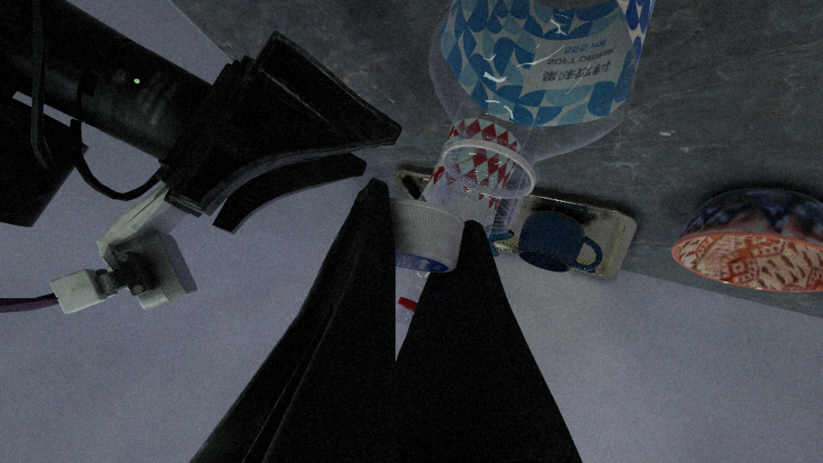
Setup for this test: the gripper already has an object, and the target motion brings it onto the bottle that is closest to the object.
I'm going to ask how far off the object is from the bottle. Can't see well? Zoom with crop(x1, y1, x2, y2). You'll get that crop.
crop(240, 90, 550, 400)
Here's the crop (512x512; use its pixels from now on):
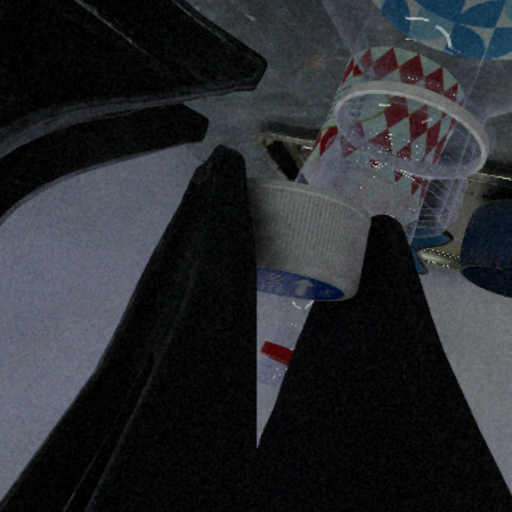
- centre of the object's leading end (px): (291, 208)
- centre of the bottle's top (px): (377, 207)
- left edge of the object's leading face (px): (213, 193)
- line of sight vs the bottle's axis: 70°
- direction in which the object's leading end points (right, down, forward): [0.18, -0.95, 0.26]
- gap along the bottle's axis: 5.4 mm
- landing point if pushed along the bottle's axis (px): (302, 184)
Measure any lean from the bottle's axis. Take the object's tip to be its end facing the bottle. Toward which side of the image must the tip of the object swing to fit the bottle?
Right
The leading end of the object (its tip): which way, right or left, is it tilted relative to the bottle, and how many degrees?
Left, 13°
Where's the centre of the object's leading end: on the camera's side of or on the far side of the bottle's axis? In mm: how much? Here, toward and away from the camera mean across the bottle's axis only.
far side, 4.4 mm
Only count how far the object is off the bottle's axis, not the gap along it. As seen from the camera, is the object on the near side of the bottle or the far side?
far
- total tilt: 13°
